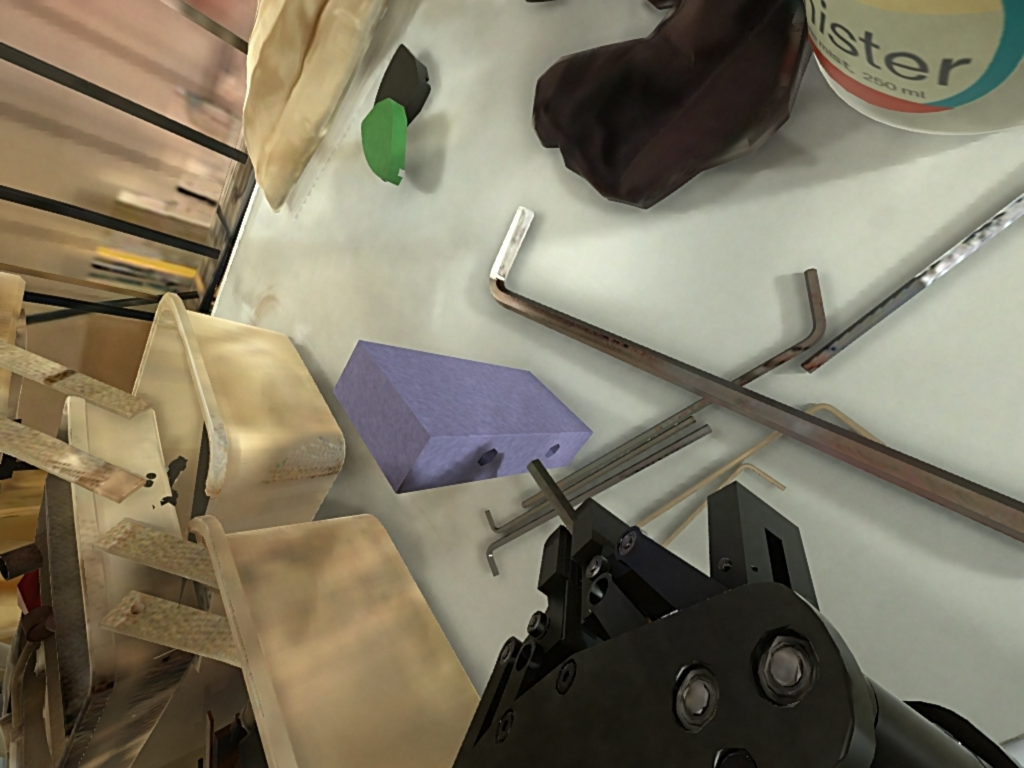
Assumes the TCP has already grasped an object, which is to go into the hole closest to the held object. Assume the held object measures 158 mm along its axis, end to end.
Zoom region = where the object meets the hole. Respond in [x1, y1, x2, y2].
[430, 340, 620, 530]
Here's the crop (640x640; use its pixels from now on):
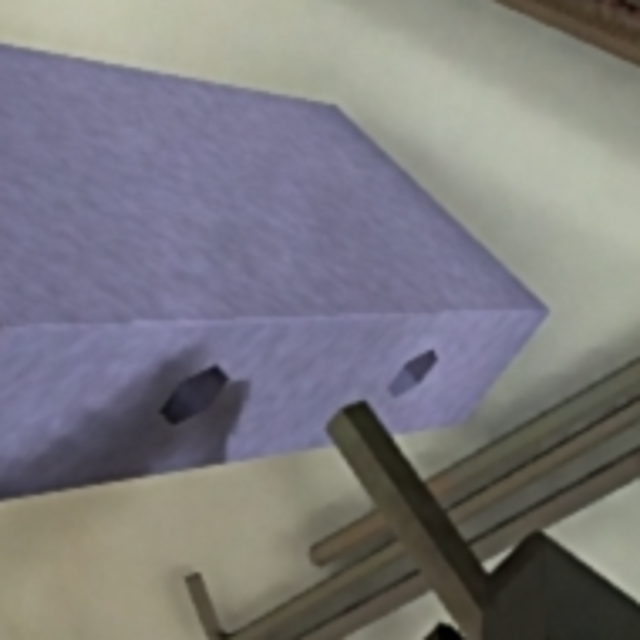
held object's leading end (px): [346, 416]
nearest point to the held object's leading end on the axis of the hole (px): [279, 499]
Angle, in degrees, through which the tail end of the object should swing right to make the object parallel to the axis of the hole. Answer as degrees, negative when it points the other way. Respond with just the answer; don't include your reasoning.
6.4
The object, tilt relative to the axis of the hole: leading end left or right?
right
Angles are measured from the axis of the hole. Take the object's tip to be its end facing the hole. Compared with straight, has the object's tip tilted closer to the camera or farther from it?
Farther from the camera.
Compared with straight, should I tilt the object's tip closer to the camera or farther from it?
Closer to the camera.
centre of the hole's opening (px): [194, 395]
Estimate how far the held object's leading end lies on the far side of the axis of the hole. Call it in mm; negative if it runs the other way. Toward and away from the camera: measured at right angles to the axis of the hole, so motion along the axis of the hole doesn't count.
-4.4
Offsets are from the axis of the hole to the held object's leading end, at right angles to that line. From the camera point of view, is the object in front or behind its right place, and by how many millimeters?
In front, 4.4 mm
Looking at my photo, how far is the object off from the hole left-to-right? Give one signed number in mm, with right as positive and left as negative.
+9.4 mm
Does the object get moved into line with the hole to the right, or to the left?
left
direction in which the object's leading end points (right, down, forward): [-0.50, -0.65, 0.57]
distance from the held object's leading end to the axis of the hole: 10.4 mm
